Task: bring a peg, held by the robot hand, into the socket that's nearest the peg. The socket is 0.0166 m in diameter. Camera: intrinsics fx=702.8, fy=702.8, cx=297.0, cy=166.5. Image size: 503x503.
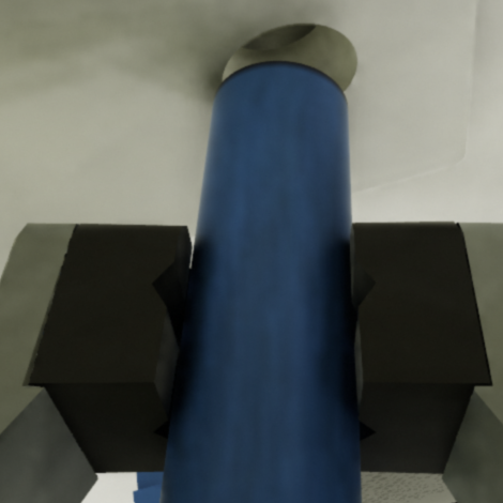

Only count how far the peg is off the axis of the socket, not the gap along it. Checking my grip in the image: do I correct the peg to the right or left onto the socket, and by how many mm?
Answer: Right, 2 mm
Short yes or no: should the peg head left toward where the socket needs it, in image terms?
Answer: No
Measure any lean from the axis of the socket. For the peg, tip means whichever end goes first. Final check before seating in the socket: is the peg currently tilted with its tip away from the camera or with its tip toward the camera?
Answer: It is tilted with its tip 6° away from the camera.
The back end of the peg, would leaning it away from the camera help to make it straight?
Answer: Yes
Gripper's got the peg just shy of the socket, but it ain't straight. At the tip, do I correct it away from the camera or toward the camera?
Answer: Toward
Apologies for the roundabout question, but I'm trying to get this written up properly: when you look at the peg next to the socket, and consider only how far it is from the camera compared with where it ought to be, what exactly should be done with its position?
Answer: Move it farther from the camera
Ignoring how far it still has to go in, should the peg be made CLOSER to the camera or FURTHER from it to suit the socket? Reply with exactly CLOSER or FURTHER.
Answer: FURTHER
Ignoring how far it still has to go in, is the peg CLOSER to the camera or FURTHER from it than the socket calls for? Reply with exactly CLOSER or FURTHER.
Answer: CLOSER
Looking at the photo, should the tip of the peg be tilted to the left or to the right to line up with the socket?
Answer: To the left.
